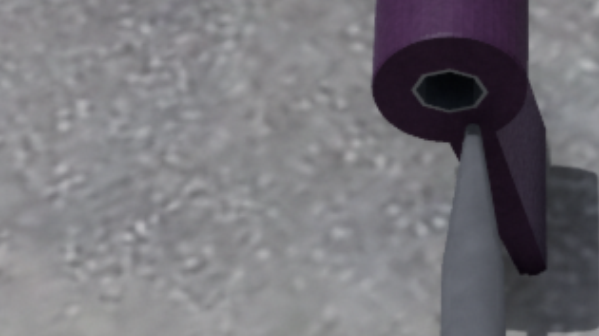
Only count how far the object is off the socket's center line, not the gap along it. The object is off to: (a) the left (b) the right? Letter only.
b
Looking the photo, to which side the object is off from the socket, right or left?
Right
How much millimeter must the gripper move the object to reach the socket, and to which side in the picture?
3 mm to the left
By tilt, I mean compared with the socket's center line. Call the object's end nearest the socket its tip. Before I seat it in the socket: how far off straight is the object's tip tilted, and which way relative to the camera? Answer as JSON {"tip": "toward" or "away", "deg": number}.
{"tip": "away", "deg": 4.1}
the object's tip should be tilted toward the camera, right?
yes
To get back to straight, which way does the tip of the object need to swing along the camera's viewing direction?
Toward the camera
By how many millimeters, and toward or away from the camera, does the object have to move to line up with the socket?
6 mm toward the camera.
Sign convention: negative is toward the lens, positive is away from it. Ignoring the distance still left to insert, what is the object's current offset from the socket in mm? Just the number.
6
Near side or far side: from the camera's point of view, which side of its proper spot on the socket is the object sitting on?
Far side
